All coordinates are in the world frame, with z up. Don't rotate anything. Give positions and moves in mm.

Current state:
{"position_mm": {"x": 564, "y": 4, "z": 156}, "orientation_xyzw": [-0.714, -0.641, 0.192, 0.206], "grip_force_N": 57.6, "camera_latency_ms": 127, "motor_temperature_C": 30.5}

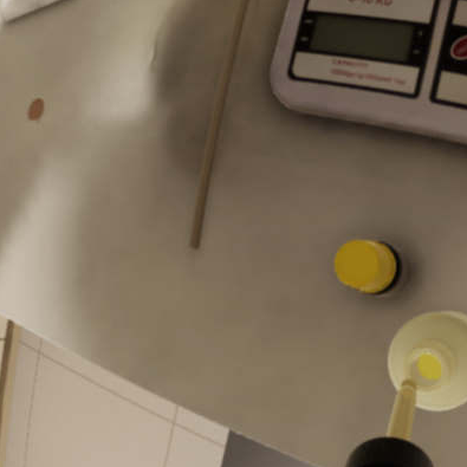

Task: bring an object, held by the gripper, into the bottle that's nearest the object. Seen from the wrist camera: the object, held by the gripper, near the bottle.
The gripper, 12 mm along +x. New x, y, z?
{"x": 576, "y": 4, "z": 156}
